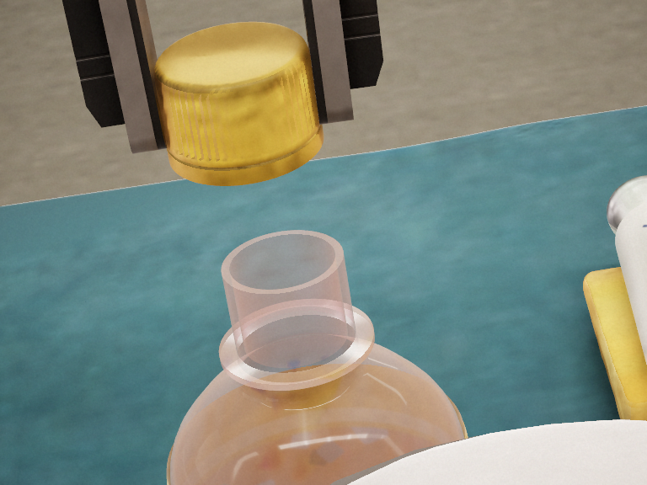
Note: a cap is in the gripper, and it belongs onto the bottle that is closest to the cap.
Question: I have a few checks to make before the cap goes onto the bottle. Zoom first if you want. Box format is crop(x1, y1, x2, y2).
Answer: crop(10, 10, 410, 410)
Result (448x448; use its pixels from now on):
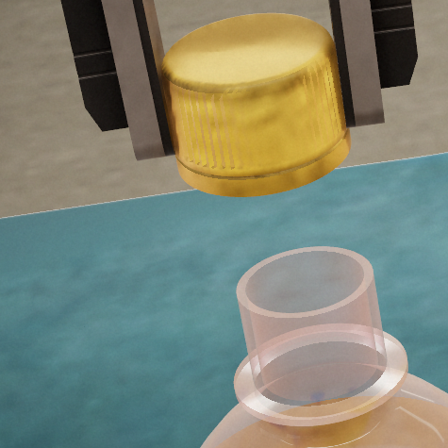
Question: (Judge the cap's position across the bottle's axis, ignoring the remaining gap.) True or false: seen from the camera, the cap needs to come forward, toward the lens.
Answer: False
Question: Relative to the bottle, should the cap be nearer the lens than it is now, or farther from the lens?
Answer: Farther
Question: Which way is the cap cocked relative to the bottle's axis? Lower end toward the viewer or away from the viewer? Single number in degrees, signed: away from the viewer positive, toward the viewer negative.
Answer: 1.2
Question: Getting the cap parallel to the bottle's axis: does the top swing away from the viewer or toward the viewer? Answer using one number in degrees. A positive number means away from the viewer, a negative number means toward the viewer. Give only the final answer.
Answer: 1.2
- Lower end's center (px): x=264, y=152
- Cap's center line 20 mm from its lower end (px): x=246, y=49
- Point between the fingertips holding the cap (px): x=253, y=86
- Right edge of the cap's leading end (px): x=350, y=137
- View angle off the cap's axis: 62.3 degrees
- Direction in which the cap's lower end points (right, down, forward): [0.14, 0.85, 0.51]
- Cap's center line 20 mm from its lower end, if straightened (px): x=246, y=48
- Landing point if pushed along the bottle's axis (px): x=288, y=296
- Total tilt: 1.3 degrees
